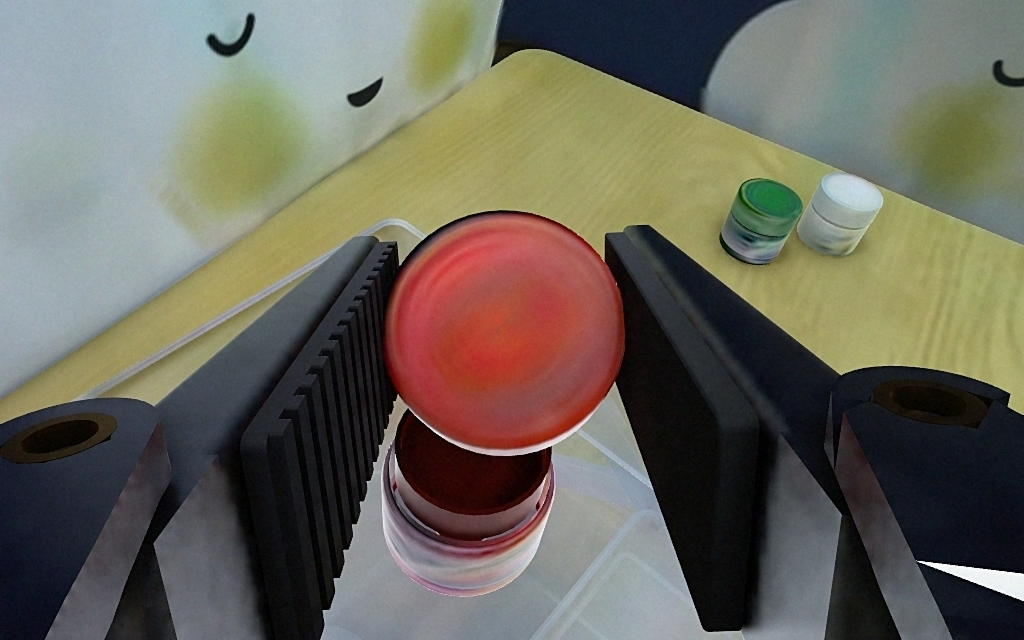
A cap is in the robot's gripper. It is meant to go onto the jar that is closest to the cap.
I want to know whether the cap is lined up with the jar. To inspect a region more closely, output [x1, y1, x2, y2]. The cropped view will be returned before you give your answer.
[290, 110, 740, 560]
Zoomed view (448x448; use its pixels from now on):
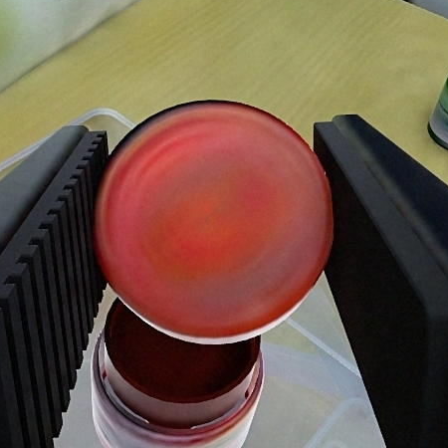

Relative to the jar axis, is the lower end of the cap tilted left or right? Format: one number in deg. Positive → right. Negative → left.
4

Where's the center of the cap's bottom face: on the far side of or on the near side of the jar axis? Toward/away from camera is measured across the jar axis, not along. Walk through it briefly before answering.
Lower end at [213, 230], jar at [183, 331]
Gap along the axis ≈ 27.7 mm
Pushed straight on, it lands at [197, 330]
Its miss has a component of 2.9 px to the far side
Scale that way ≈ 4.79 px/mm
Offset = 2.9 / 4.79 = 0.6 mm
Answer: far side

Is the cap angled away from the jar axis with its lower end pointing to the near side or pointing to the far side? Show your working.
If it were straight, the cap would be seen about 41° from end-on
It's seen about 12° from end-on
Its rear end leans 41 - 12 = 29° to the near side, so its lower end points to the far side
Answer: far side
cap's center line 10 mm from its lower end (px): [212, 216]
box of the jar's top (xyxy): [104, 268, 260, 403]
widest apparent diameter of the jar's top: 157 px
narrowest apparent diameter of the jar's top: 134 px
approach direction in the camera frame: [-0.12, 0.67, 0.74]
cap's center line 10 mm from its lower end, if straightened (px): [221, 184]
